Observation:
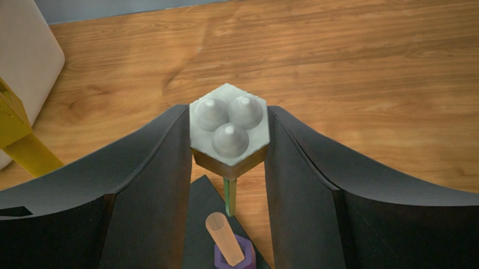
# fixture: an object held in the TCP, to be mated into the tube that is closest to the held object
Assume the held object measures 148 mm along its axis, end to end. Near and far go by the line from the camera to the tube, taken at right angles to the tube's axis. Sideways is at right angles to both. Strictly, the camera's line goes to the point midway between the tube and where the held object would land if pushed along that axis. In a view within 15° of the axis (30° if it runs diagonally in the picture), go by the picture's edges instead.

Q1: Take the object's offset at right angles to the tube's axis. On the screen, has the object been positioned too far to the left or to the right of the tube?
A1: It has been positioned too far to the right.

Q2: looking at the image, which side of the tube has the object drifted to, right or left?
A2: right

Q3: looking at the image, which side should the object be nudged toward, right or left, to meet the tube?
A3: left

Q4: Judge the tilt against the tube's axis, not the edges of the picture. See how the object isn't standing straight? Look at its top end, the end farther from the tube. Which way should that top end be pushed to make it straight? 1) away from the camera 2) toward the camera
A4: 1

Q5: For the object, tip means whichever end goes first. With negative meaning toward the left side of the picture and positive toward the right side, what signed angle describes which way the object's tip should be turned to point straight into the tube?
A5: +3°

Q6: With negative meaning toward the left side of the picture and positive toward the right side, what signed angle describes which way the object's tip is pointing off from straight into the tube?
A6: -3°

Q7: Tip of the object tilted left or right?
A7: Left
